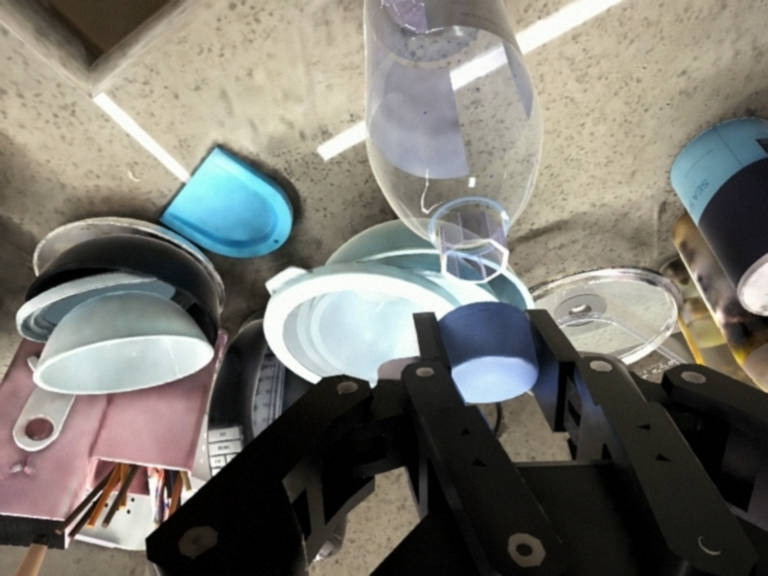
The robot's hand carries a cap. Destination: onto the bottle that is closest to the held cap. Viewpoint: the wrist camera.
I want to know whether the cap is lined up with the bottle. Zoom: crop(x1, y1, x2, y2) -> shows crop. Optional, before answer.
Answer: crop(370, 240, 570, 440)
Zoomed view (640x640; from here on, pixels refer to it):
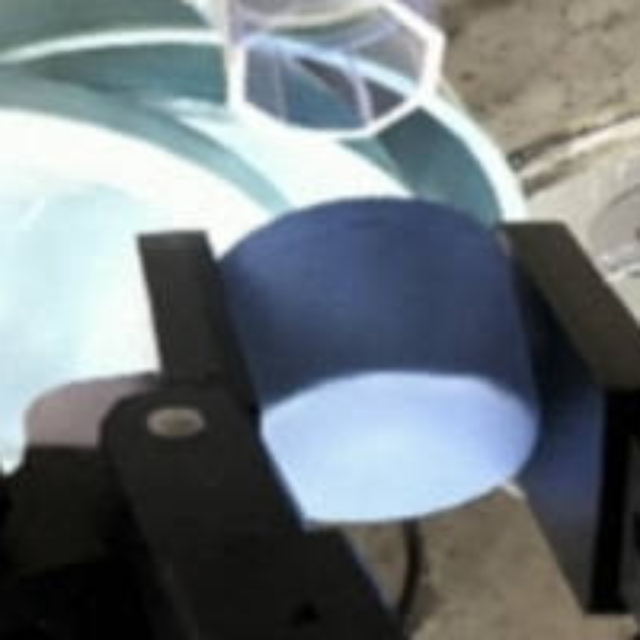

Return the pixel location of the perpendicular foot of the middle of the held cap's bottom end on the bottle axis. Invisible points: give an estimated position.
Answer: (373, 293)

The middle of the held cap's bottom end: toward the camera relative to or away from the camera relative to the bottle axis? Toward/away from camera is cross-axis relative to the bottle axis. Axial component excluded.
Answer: toward

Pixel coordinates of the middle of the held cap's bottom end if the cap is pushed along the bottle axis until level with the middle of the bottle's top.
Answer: (317, 64)

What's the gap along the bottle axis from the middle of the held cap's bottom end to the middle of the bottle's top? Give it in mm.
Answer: 30.4 mm

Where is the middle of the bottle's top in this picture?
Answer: (334, 71)

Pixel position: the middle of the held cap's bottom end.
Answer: (354, 287)

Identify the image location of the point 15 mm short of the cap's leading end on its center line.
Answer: (375, 419)

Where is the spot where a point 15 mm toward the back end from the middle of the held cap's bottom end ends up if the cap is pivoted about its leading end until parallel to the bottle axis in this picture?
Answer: (376, 417)

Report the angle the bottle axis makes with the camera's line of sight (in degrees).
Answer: 48 degrees

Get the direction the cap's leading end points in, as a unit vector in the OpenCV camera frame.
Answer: [-0.02, -0.77, 0.63]
